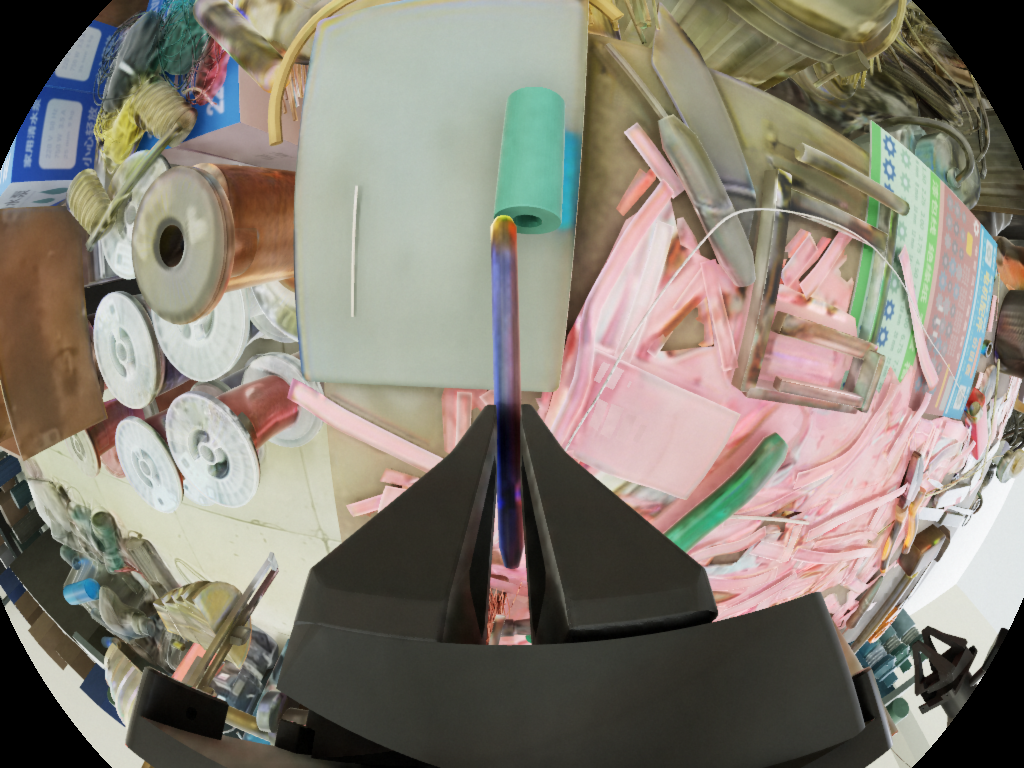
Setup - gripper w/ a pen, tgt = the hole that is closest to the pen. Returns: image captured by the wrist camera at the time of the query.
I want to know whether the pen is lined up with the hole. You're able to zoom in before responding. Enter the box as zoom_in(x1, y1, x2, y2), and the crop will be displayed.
zoom_in(460, 190, 580, 310)
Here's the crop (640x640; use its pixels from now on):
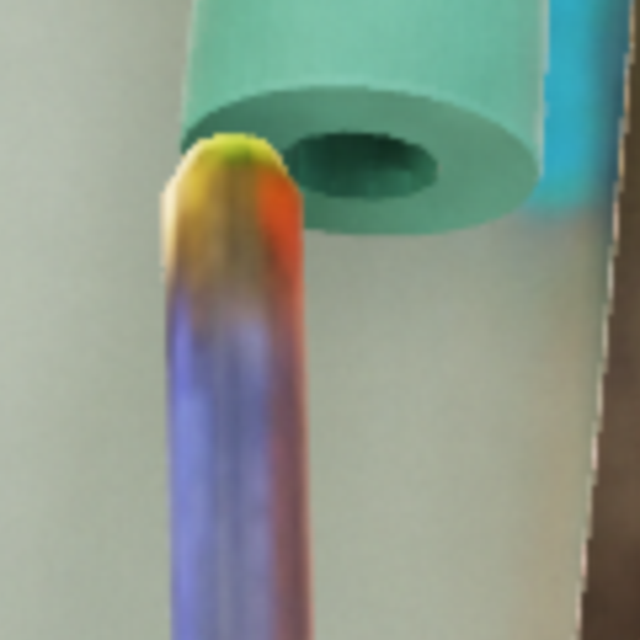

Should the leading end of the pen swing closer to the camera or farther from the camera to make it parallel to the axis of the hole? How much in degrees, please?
farther, 1°

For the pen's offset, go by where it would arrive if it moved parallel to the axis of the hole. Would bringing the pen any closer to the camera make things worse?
Yes

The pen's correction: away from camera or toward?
Away from the camera.

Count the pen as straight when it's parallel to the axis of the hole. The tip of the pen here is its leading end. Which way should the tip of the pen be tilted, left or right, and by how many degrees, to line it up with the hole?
Right, 6 degrees

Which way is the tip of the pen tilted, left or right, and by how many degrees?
Left, 6 degrees
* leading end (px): [230, 152]
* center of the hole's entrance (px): [359, 167]
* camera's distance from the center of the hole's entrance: 13.1 cm
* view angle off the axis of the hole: 65°
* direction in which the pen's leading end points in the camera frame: [-0.02, -1.00, 0.00]

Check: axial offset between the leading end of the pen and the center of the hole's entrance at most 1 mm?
yes
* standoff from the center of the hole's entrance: 0.9 mm
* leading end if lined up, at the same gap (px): [358, 179]
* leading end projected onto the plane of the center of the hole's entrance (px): [232, 140]
